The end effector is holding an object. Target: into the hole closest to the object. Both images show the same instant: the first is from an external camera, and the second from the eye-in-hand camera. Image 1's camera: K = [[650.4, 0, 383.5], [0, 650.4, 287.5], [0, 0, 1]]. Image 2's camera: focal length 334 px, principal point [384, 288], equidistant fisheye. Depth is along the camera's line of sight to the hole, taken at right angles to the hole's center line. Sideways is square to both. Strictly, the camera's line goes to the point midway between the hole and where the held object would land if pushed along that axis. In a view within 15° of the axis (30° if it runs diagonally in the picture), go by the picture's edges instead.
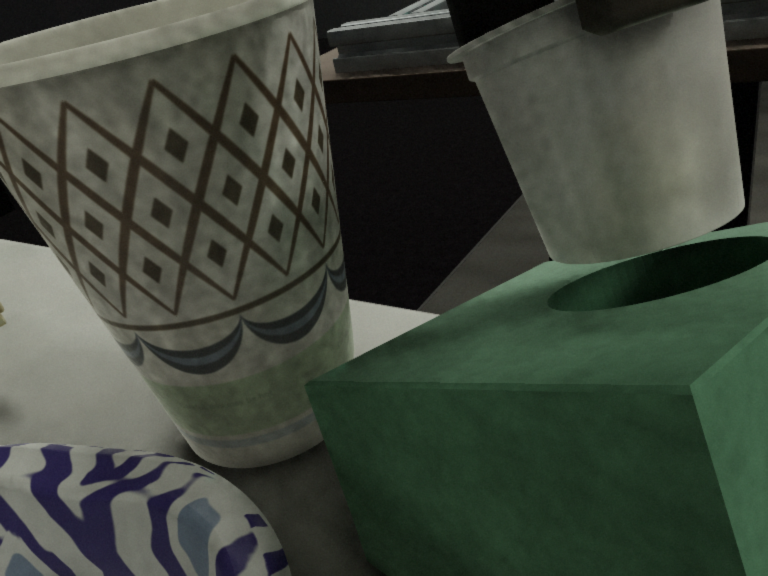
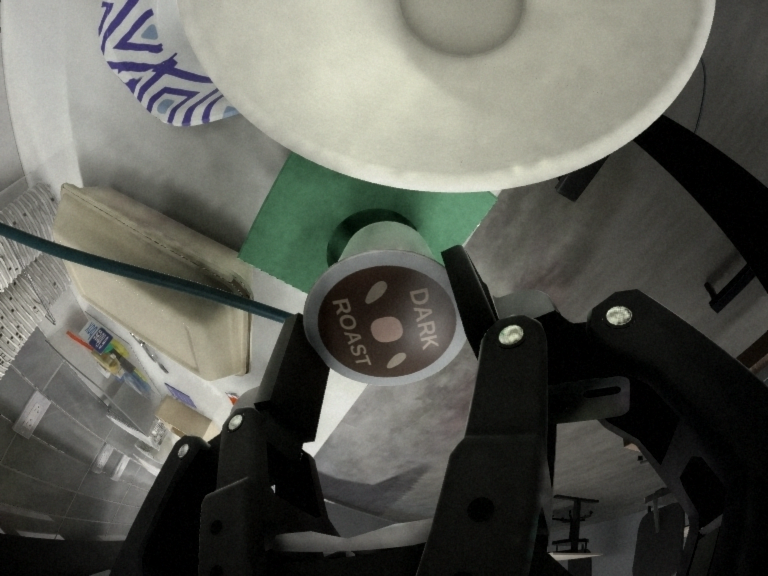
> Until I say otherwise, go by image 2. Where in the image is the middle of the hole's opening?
[375, 255]
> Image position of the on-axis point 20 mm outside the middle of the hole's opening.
[378, 276]
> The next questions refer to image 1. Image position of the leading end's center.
[641, 229]
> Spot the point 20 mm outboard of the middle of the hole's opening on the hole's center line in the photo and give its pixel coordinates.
[626, 173]
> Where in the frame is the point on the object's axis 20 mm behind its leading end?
[613, 131]
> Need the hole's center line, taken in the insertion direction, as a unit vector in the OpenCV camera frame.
[0.33, 0.94, 0.11]
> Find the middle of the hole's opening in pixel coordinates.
[655, 272]
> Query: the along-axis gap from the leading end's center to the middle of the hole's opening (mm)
8.3
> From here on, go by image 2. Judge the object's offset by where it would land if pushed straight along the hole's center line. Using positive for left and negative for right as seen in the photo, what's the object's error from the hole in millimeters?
-4.3 mm
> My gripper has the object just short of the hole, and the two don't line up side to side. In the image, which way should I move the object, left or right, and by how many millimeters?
Left, 4.3 mm
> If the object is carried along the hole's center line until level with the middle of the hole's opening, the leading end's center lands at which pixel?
[385, 254]
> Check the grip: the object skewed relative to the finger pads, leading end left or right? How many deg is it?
1° left
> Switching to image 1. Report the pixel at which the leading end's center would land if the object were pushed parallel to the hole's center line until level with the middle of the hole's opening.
[653, 268]
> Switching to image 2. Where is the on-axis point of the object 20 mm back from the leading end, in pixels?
[386, 287]
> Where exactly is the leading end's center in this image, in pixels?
[386, 263]
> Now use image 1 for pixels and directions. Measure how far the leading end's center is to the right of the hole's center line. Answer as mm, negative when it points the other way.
-0.3
